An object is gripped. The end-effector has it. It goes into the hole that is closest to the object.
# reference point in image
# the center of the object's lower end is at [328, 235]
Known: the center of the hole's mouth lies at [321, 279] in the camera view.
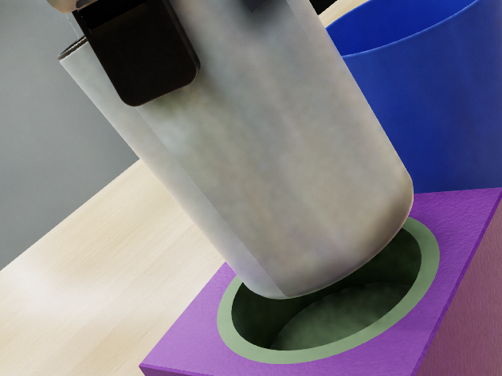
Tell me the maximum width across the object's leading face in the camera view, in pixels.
190
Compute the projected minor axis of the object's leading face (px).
85
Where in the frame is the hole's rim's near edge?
[346, 337]
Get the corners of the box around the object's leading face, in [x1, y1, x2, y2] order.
[250, 175, 415, 302]
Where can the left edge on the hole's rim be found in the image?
[231, 318]
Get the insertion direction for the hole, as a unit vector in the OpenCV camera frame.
[0.44, 0.80, 0.41]
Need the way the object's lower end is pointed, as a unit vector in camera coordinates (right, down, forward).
[0.58, 0.74, 0.34]
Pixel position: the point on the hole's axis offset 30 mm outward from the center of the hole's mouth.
[287, 207]
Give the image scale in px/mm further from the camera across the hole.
1.6
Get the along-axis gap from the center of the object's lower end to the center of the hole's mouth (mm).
10.6
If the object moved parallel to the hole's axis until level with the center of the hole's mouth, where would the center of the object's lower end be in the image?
[339, 259]
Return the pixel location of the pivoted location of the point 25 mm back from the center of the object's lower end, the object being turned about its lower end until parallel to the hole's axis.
[300, 173]
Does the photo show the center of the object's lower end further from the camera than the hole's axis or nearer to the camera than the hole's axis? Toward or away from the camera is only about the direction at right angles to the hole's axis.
Further
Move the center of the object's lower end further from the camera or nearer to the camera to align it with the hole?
Nearer
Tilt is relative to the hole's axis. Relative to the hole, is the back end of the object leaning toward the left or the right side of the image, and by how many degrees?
Toward the left side, 9 degrees
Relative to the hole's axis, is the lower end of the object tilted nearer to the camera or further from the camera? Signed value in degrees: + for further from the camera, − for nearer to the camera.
-3
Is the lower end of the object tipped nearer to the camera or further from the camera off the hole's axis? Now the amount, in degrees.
3° nearer
